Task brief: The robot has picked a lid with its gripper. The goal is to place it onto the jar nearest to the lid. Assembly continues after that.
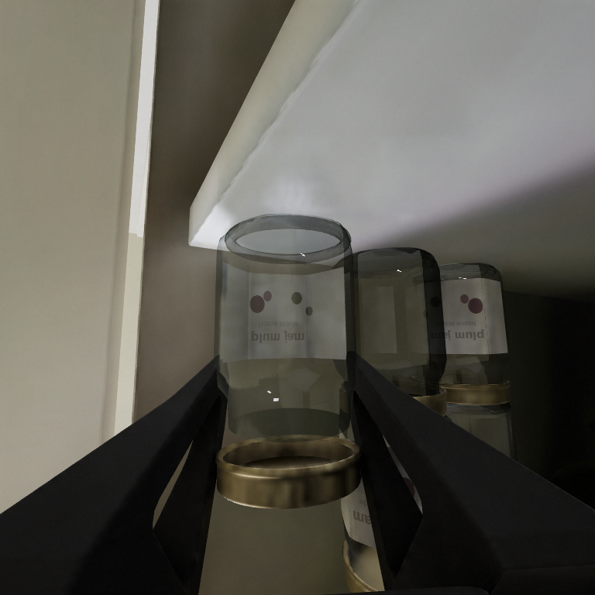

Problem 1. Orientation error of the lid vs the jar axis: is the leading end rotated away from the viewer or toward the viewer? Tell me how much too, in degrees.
away, 7 degrees
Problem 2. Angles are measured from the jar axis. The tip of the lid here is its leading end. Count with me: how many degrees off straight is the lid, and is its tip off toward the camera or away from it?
7 degrees, away from the camera.
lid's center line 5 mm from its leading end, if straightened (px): (288, 463)
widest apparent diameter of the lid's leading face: 146 px
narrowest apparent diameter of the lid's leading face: 35 px
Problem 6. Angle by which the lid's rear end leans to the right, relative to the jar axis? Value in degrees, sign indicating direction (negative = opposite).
+1
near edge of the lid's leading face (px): (288, 469)
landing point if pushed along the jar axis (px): (288, 422)
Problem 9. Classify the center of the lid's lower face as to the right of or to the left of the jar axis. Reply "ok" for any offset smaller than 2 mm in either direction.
ok
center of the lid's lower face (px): (288, 447)
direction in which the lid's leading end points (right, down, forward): [-0.03, -0.97, 0.26]
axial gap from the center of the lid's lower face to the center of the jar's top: 8.3 mm
